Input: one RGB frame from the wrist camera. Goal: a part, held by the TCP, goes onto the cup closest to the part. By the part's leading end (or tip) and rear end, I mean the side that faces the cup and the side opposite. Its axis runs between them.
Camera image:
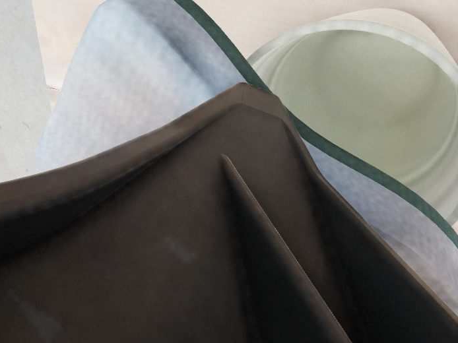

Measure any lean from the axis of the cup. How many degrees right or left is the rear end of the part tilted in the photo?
2° right.

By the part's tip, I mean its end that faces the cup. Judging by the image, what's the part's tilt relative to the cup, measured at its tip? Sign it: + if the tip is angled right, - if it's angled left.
-2°

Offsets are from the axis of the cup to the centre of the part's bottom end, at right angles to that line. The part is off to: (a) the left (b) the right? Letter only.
a

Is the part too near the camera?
No

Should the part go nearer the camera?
Yes
